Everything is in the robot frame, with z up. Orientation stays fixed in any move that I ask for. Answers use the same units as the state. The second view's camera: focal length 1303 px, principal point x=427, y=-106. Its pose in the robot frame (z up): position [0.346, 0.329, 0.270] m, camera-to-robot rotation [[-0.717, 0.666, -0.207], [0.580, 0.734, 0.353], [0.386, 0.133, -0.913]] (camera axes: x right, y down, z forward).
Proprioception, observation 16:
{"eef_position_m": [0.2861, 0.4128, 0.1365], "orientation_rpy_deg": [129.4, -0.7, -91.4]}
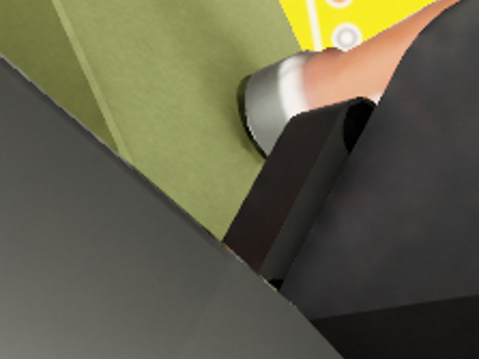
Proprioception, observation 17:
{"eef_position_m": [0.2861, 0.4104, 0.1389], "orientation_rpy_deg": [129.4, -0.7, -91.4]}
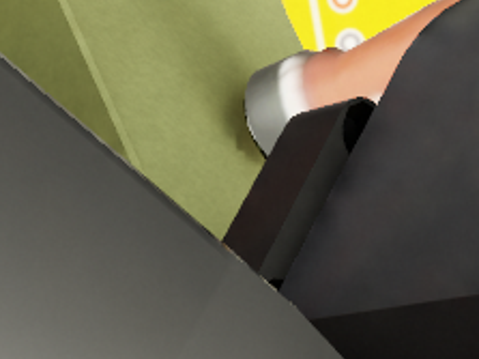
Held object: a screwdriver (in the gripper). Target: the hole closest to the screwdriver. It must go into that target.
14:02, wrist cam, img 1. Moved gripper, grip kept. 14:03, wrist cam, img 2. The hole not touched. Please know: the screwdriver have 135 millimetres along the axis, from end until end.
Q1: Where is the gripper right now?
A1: [0.2861, 0.4104, 0.1389]
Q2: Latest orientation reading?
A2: [129.4, -0.7, -91.4]
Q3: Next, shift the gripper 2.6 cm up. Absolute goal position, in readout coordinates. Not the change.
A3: [0.2861, 0.4104, 0.1649]
